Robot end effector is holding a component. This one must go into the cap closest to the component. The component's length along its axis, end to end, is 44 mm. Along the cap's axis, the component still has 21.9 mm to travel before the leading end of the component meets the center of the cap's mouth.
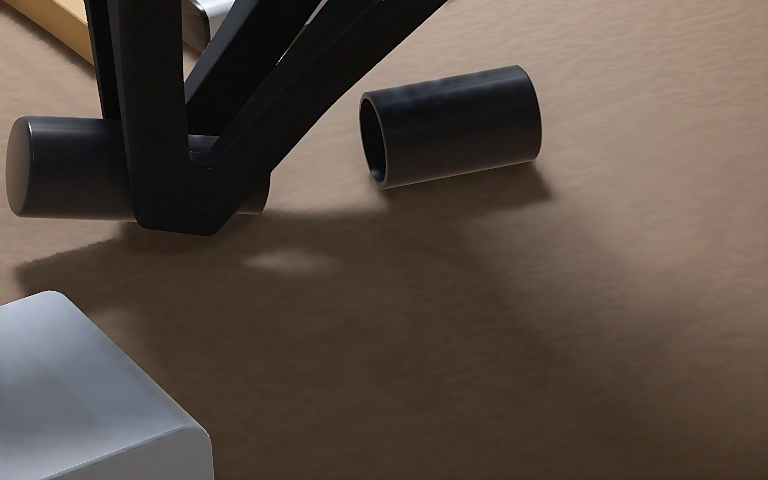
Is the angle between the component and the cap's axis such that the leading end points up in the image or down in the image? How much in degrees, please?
Down, 12°
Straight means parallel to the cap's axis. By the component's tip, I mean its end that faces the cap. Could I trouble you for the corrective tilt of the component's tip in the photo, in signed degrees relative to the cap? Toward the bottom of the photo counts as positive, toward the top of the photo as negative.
-12°
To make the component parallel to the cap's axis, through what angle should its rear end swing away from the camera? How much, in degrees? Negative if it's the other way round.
8
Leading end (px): (258, 176)
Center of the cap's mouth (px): (372, 140)
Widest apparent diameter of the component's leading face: 76 px
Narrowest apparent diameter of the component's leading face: 24 px
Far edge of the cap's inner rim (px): (362, 142)
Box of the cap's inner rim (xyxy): [360, 98, 385, 183]
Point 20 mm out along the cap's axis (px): (265, 161)
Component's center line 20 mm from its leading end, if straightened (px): (148, 196)
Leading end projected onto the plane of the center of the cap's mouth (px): (376, 153)
